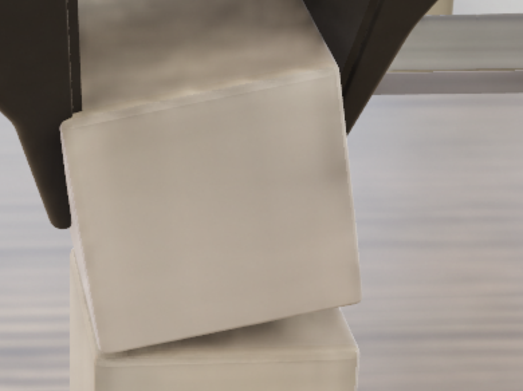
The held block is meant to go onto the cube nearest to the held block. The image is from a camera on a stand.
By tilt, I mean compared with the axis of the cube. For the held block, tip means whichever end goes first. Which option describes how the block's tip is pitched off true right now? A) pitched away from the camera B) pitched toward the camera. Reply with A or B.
A

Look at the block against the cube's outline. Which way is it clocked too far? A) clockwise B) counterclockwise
B

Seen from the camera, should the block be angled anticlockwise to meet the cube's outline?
No

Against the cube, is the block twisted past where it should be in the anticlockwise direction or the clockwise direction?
anticlockwise

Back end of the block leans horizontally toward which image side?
Left

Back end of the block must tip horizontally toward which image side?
Right

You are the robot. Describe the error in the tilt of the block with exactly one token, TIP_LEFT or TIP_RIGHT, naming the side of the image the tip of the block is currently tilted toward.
TIP_RIGHT
